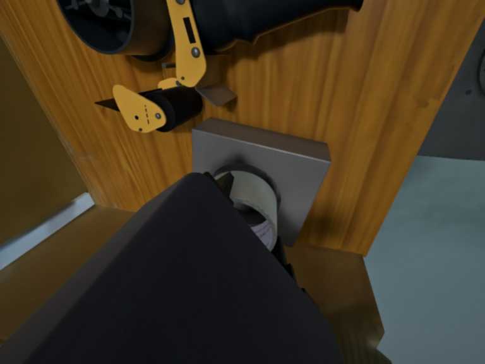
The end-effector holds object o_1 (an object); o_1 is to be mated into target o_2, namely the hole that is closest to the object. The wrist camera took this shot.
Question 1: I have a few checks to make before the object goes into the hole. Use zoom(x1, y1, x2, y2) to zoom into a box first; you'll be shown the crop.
zoom(170, 130, 300, 260)
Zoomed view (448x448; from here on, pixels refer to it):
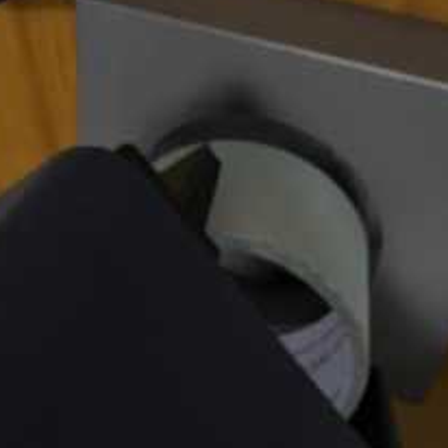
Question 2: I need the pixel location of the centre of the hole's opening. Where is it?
[252, 230]
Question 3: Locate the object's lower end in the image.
[240, 252]
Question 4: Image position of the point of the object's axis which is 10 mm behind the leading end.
[235, 271]
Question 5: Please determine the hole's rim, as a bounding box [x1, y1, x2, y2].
[133, 114, 382, 325]
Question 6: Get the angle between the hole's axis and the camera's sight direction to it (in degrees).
40°
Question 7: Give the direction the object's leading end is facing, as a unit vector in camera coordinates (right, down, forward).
[0.15, -0.50, 0.85]
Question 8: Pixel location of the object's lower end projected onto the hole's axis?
[242, 251]
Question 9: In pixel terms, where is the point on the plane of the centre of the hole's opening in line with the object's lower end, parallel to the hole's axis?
[249, 231]
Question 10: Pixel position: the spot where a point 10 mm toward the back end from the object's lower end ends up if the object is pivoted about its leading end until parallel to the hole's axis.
[231, 271]
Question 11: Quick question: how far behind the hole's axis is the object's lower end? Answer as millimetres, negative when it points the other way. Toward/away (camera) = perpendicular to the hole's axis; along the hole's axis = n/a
1
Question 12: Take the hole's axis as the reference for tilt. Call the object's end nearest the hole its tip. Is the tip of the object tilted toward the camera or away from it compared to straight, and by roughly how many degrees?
Away from the camera, 5°
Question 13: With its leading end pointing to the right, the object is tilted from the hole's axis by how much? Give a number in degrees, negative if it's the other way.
-6
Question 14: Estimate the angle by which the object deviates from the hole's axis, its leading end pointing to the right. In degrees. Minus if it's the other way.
-6
